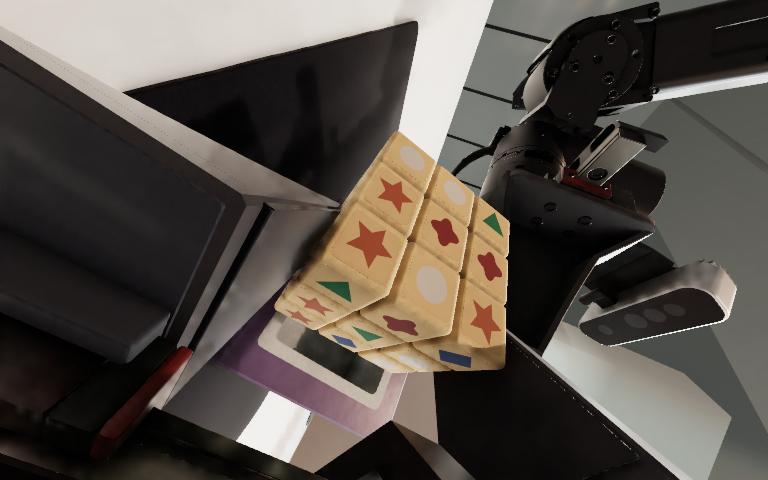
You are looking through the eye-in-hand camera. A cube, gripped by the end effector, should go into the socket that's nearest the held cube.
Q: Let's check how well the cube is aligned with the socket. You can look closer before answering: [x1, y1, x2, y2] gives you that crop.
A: [150, 60, 570, 480]
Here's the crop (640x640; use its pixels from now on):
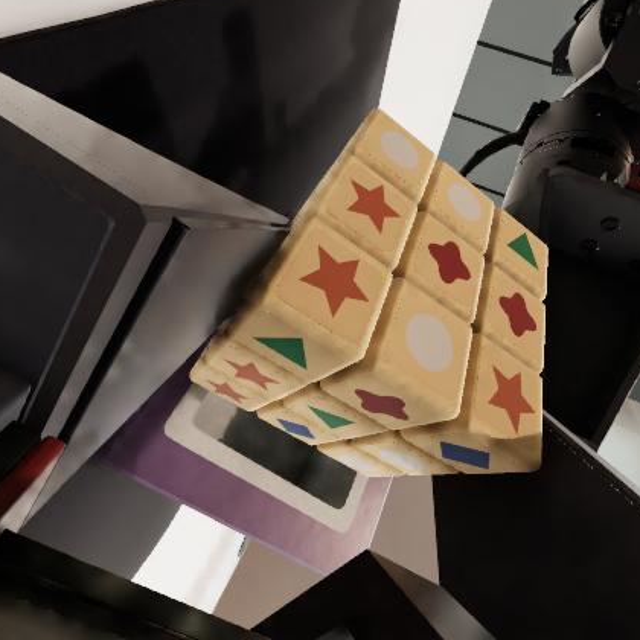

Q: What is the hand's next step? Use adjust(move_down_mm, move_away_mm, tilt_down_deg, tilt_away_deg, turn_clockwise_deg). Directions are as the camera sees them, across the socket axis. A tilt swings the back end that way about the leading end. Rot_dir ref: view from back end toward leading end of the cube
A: adjust(12.7, 4.8, 9, 4, 2)

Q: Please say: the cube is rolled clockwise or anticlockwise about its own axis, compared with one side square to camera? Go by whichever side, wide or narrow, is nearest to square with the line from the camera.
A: anticlockwise

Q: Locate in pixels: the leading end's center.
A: [322, 343]

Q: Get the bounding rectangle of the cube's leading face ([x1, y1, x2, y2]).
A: [186, 230, 414, 478]

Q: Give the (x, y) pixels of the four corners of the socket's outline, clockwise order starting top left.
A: [291, 268], [401, 358], [341, 513], [187, 423]

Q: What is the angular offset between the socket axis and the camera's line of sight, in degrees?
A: 29.6°

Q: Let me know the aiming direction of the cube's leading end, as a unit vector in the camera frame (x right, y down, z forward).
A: [-0.50, 0.41, 0.76]

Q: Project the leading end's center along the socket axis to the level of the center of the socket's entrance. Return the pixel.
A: [298, 349]

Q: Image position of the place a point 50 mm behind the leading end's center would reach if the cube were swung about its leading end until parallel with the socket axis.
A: [443, 312]
